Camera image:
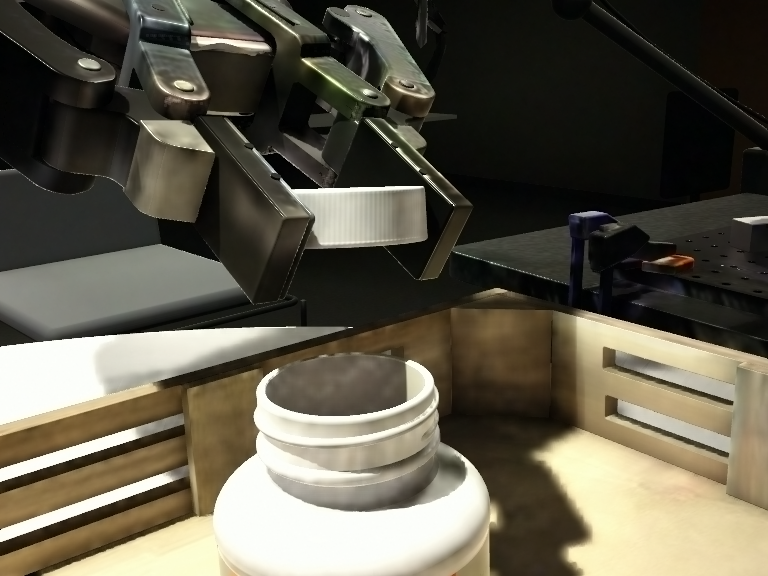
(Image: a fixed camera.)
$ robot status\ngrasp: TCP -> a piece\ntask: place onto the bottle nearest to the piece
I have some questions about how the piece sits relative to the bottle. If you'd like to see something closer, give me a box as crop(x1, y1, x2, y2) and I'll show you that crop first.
crop(180, 130, 510, 460)
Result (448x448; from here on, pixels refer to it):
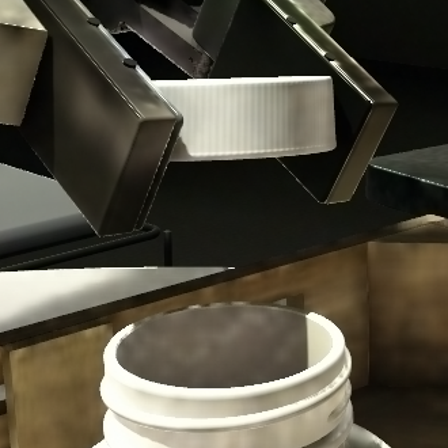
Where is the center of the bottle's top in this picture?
(224, 342)
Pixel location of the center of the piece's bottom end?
(211, 151)
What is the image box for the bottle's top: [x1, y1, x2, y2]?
[103, 301, 345, 391]
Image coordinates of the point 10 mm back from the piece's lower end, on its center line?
(209, 88)
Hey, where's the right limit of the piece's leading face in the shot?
(335, 147)
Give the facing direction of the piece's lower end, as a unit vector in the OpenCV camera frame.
[0.03, 0.99, 0.12]
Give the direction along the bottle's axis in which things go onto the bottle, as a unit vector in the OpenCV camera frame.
[0.03, 0.96, 0.27]
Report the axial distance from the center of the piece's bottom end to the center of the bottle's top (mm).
22
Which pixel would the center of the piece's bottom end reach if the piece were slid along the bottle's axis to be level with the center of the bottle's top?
(217, 282)
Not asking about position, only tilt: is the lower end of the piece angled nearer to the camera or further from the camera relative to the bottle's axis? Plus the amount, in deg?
8.9° nearer
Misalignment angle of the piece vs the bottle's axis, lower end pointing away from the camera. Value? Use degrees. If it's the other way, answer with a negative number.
-8.9
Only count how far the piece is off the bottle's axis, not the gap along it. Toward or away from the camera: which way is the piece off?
Away from the camera
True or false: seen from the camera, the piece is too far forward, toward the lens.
False
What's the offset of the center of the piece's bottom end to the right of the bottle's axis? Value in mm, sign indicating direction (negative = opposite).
-1
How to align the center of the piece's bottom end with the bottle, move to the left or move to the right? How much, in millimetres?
1 mm right
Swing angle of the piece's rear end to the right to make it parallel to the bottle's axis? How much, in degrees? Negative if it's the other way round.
-0.6
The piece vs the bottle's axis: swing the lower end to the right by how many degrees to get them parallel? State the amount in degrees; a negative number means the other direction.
0.6
